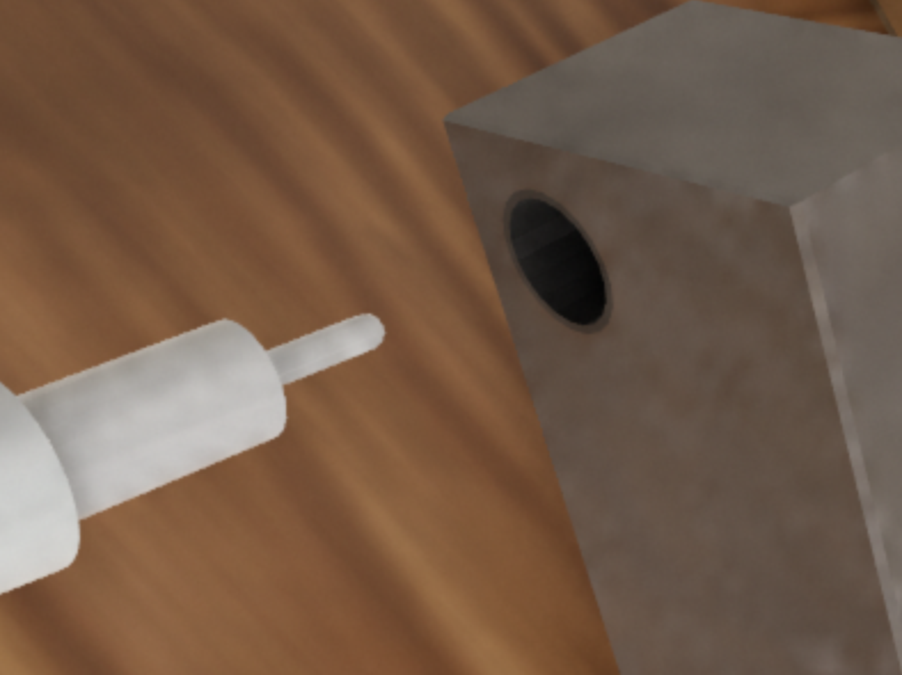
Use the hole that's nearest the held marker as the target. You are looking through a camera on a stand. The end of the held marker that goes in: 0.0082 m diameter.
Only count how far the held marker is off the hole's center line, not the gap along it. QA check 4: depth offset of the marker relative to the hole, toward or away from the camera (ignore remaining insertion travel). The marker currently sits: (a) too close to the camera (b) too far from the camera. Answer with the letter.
b
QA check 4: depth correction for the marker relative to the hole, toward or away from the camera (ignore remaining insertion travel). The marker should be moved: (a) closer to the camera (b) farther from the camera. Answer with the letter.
a
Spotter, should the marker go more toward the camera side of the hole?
Yes
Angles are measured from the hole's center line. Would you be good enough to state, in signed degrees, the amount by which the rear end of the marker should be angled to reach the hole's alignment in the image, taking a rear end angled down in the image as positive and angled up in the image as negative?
+6°
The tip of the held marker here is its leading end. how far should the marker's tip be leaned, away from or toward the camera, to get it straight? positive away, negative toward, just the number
-4°
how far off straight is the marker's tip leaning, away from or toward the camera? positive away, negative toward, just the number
+4°
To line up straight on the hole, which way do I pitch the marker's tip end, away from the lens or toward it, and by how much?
Toward the lens, 4°
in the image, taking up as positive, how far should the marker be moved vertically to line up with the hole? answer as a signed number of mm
-2 mm
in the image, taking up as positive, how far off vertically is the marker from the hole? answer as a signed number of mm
+2 mm
